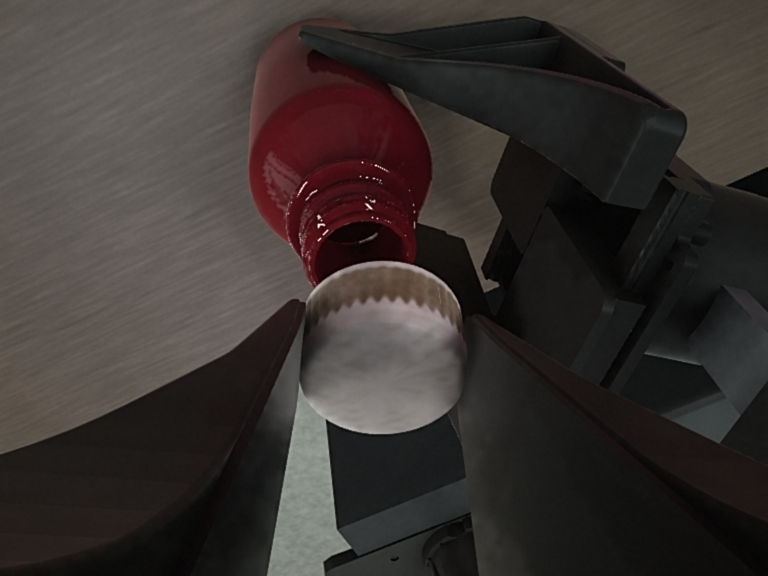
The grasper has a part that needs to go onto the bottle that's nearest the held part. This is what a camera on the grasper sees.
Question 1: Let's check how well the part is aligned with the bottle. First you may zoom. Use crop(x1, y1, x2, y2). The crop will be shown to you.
crop(250, 160, 550, 460)
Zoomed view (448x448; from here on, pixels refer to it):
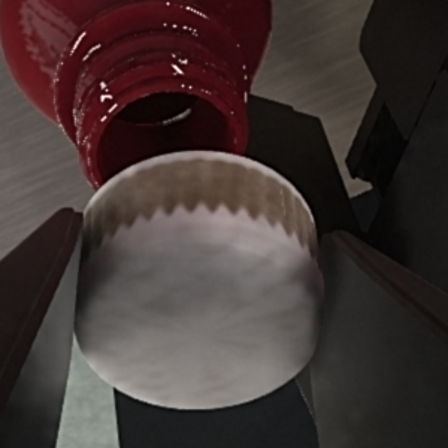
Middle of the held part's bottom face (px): (196, 245)
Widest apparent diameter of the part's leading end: 239 px
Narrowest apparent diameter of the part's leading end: 177 px
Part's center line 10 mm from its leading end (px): (198, 301)
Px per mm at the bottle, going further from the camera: 5.5
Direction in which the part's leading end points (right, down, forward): [-0.03, -0.63, 0.78]

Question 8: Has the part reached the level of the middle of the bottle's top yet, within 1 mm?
No
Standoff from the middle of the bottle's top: 29 mm
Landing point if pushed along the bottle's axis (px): (168, 130)
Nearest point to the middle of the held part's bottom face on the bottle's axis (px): (193, 270)

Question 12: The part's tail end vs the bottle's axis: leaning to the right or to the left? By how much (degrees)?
7 deg left

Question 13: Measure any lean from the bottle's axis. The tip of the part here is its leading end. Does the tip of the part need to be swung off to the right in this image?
No.

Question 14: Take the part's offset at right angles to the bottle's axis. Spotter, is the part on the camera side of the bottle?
Yes

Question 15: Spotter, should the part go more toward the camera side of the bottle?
No

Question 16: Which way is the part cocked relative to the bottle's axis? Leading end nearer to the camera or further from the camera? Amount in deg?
4 deg nearer

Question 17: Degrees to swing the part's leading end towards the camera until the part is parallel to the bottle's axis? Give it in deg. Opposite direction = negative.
-4
